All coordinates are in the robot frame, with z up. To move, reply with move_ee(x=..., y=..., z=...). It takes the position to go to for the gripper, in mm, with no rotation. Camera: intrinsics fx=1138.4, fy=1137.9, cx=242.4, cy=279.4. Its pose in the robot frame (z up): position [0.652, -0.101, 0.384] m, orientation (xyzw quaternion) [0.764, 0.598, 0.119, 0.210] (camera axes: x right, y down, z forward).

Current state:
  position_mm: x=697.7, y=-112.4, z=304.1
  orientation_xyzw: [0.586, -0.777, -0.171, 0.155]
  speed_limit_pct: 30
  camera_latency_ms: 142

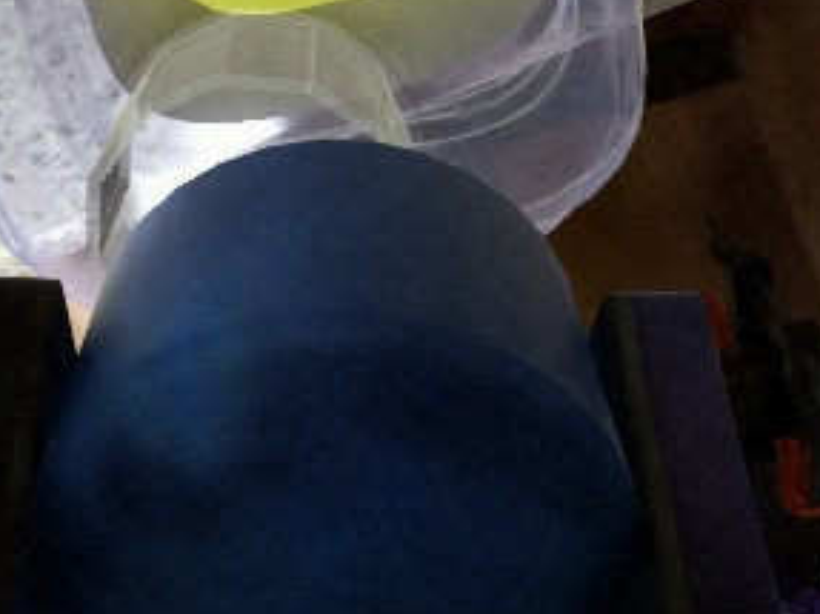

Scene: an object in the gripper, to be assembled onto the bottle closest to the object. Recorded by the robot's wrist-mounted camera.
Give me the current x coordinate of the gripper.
697.7
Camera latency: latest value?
142 ms
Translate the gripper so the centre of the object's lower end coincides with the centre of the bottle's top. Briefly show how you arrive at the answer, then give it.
Now at x=697.7, y=-112.4, z=304.1
Move by x=-2.2, y=-8.2, z=-22.7
x: 697.7 - 2.2 = 695.5
y: -112.4 - 8.2 = -120.6
z: 304.1 - 22.7 = 281.4
=> move_ee(x=695.5, y=-120.6, z=281.4)
